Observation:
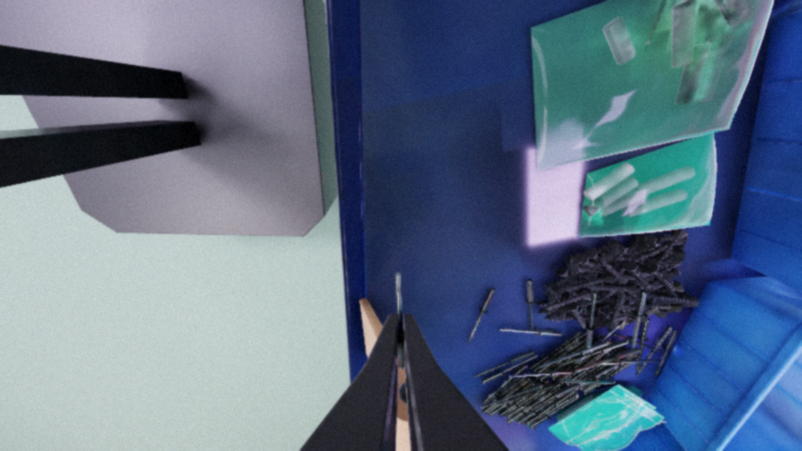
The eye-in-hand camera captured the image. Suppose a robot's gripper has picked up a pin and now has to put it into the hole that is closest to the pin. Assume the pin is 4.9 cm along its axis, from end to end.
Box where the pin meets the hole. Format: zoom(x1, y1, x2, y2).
zoom(320, 290, 450, 420)
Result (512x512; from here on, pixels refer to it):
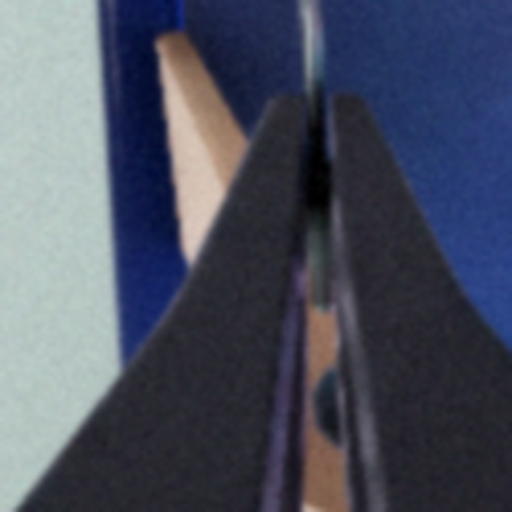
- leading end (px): (325, 305)
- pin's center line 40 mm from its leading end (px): (310, 9)
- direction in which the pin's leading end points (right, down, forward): [0.04, 0.91, 0.42]
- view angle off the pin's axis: 37 deg
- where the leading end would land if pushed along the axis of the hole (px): (328, 371)
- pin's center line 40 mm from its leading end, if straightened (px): (313, 11)
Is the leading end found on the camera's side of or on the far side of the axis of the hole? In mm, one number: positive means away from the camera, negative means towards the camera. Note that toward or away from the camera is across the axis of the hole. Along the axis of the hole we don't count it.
3.7
